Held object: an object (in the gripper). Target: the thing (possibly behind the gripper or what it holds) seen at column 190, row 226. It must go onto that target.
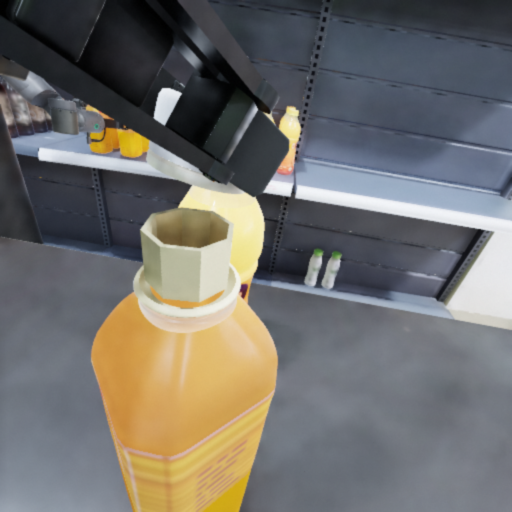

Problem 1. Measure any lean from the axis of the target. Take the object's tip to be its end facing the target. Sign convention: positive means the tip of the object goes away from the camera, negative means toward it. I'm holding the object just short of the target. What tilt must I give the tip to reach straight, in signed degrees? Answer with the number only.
6

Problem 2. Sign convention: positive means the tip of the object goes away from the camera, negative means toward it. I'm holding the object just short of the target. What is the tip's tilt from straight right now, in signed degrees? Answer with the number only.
-6

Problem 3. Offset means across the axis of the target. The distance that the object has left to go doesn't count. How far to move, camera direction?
17.9 mm toward the camera.

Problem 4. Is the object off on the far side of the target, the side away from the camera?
Yes

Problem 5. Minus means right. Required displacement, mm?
2.3 mm

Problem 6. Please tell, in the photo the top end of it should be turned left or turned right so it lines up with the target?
left
